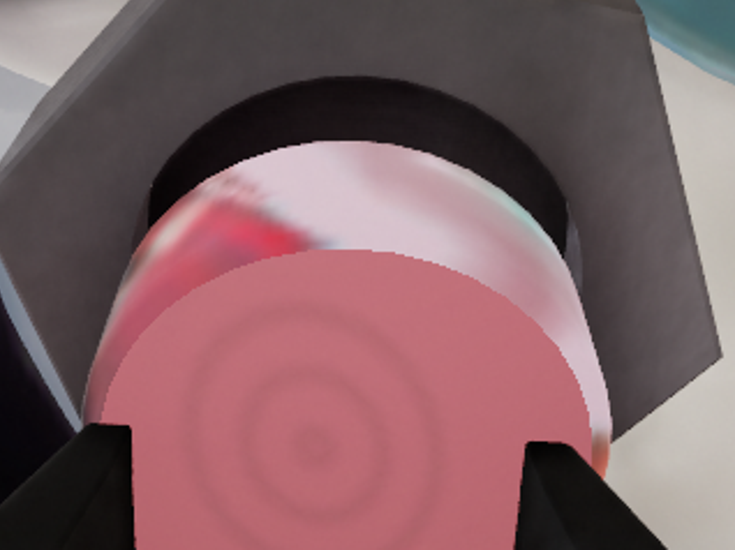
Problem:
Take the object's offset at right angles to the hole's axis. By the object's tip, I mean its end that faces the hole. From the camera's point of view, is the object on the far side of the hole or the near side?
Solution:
The far side
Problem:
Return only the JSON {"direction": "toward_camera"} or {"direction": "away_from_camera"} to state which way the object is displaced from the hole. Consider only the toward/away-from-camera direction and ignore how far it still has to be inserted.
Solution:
{"direction": "away_from_camera"}
